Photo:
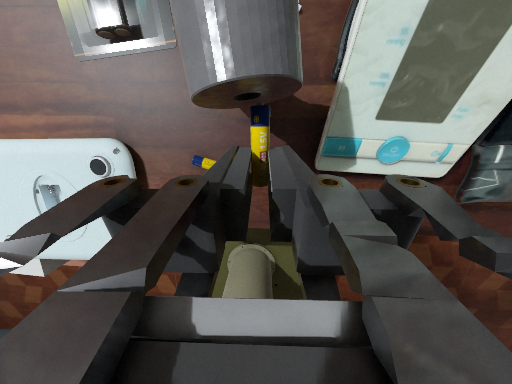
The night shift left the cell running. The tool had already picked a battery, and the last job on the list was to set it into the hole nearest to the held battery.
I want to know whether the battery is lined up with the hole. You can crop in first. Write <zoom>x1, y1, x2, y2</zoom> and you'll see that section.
<zoom>210, 90, 310, 190</zoom>
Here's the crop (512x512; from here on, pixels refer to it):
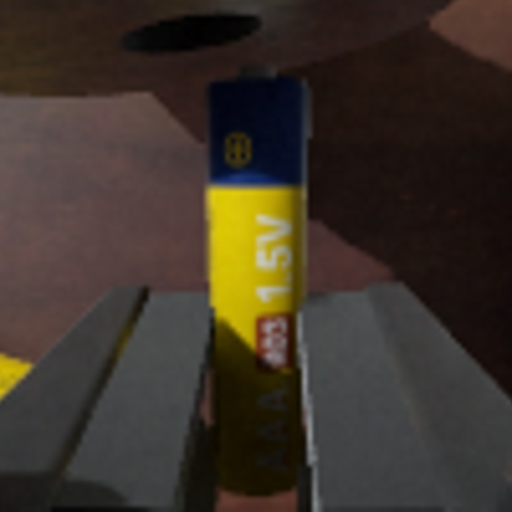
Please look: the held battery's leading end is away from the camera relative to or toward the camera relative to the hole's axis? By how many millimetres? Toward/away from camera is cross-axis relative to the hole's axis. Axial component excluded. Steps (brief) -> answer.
Leading end at (257,65), hole at (190,34)
Gap along the axis ≈ 2.9 mm
Pushed straight in, it lands at (253,33)
Its miss has a component of 8.4 px away from the camera
Scale that way ≈ 2.5 px/mm
Offset = 8.4 / 2.5 = 3.4 mm
Answer: away, 3.4 mm
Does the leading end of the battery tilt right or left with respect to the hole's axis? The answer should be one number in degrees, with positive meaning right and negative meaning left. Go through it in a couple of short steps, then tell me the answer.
Leading end at (257,65)
30 mm back along its center line: (256,364)
If it were straight, that would be at (293,367)
The difference has a component of 35.4 px left
At about 9.14 px/mm, that's 35.4 / 9.14 = 3.9 mm
Its tail end leans asin(3.9 / 30) = 7° that way, so its leading end points right
Answer: 7
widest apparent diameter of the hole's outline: 145 px
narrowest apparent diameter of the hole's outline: 36 px
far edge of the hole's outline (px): (194,50)
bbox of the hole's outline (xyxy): [118, 12, 262, 53]
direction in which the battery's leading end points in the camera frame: [-0.01, -0.93, -0.38]
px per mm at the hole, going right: 10.5
